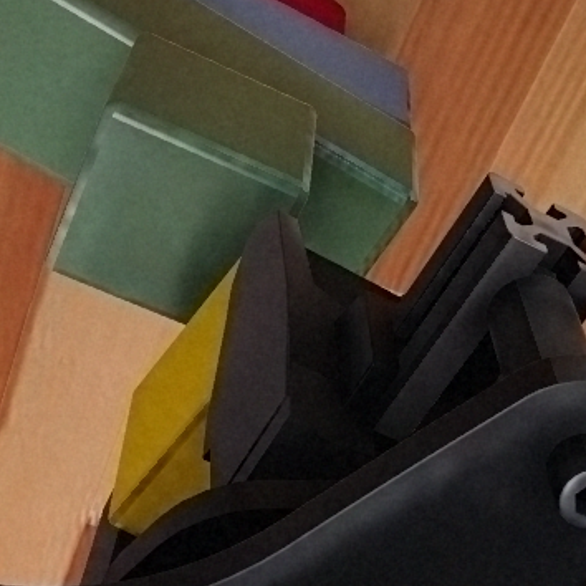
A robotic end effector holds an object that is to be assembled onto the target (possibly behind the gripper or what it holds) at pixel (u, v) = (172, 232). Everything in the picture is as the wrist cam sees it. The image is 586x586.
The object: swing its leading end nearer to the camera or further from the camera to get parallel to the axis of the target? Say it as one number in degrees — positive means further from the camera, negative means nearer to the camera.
-1.2
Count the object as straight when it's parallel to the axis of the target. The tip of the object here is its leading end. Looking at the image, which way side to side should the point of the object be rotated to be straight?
Right
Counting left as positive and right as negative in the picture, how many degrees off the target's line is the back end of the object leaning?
-3.2°
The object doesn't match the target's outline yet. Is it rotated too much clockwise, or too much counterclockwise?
It's rotated too much clockwise.
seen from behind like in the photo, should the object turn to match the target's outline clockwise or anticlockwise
anticlockwise
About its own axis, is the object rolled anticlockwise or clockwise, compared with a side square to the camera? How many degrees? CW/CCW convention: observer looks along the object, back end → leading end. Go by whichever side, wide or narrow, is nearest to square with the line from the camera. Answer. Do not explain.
34.4° clockwise
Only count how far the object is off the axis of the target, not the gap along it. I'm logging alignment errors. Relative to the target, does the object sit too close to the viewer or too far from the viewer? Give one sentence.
It sits too far from the viewer.
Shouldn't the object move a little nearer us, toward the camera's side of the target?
Yes
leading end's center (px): (285, 371)
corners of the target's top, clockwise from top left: (104, 100), (313, 192), (232, 349), (39, 270)
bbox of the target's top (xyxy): [39, 100, 313, 349]
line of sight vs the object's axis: 34.5°
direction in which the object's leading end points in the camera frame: [0.00, -0.57, 0.82]
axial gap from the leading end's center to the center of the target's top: 18.7 mm
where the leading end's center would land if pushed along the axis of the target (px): (294, 297)
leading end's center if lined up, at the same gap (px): (150, 303)
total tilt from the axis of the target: 3.4°
